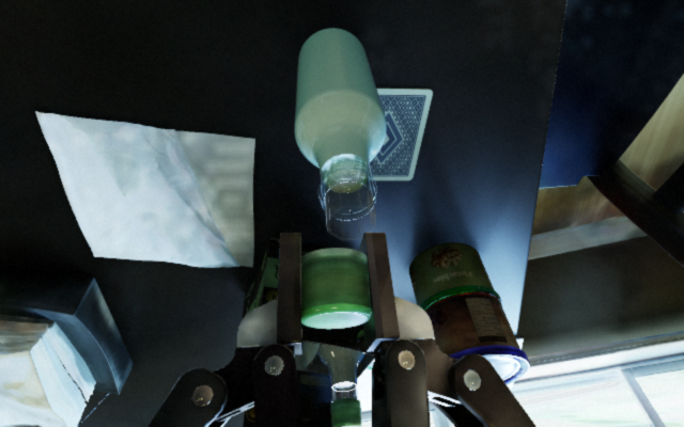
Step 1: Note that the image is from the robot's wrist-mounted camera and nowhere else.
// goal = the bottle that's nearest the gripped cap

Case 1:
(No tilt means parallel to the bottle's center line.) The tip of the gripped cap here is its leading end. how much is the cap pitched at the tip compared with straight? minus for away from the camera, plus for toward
+15.9°
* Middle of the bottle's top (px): x=351, y=223
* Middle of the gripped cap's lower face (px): x=333, y=262
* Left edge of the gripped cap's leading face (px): x=296, y=265
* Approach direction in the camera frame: [-0.06, -0.69, 0.72]
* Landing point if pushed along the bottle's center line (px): x=330, y=225
